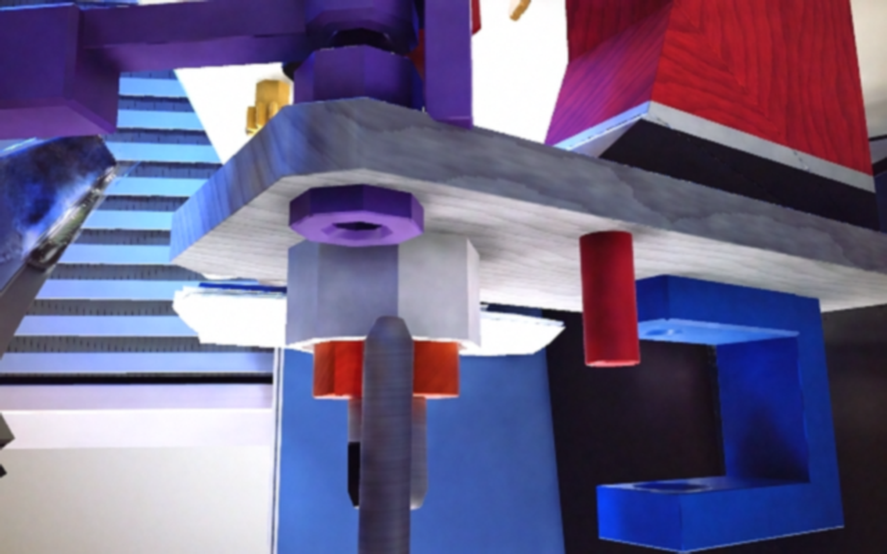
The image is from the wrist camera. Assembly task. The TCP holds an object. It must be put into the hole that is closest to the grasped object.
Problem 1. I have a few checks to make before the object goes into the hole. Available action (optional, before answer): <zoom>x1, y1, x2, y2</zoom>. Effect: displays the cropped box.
<zoom>190, 164, 580, 554</zoom>
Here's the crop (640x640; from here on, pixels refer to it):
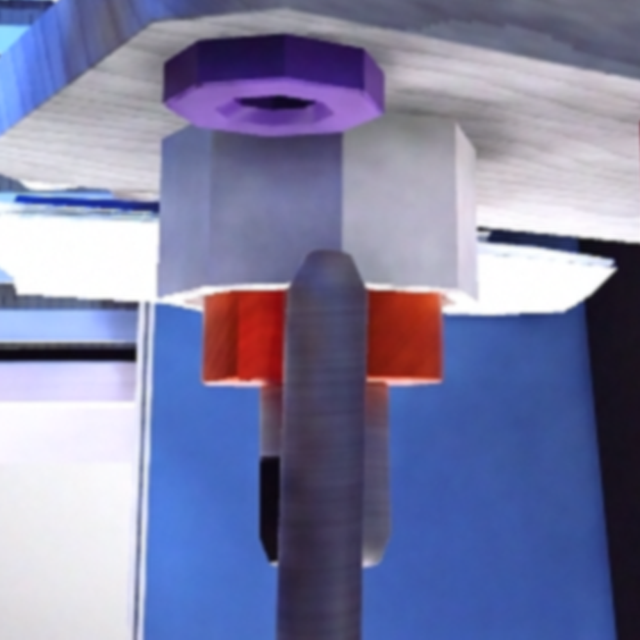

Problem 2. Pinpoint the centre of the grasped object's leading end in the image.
[328, 252]

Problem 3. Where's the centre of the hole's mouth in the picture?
[275, 111]

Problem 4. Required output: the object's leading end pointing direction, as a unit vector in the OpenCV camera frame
[0.01, -0.98, 0.19]

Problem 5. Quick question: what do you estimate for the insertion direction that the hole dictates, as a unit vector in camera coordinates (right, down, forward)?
[-0.01, -0.98, 0.20]

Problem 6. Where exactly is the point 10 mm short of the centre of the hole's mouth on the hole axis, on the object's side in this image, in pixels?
[273, 222]

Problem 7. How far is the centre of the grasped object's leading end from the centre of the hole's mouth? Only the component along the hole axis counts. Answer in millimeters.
12.5 mm

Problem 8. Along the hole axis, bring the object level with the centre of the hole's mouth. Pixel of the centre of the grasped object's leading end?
[329, 112]

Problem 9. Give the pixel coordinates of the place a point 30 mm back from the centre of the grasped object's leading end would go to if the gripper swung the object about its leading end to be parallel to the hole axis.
[326, 614]

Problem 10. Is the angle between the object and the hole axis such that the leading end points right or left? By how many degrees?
Right, 1°
